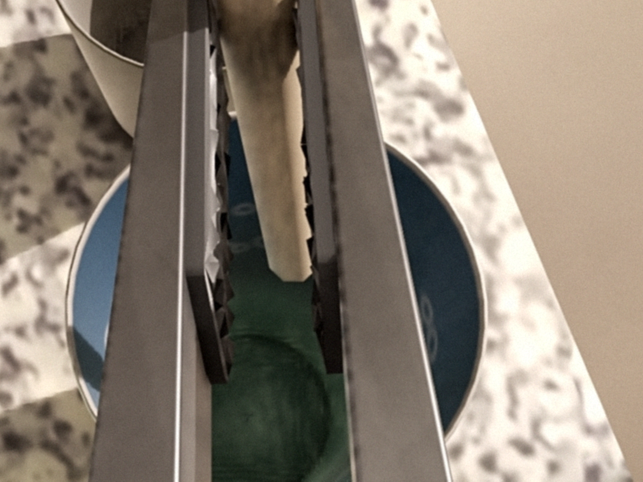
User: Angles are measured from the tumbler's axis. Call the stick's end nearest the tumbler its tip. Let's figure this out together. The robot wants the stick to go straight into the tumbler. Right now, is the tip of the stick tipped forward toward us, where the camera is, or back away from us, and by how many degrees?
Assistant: Back away from us, 2 degrees.

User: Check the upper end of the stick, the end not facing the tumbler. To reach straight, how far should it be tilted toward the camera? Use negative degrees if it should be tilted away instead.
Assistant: -2°

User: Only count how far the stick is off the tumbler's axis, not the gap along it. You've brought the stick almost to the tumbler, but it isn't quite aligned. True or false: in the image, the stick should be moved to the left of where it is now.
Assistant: True

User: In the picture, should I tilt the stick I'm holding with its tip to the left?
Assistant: Yes

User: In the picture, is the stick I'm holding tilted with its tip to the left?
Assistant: No

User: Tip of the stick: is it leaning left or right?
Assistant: Right.

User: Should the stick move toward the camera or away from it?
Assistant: toward
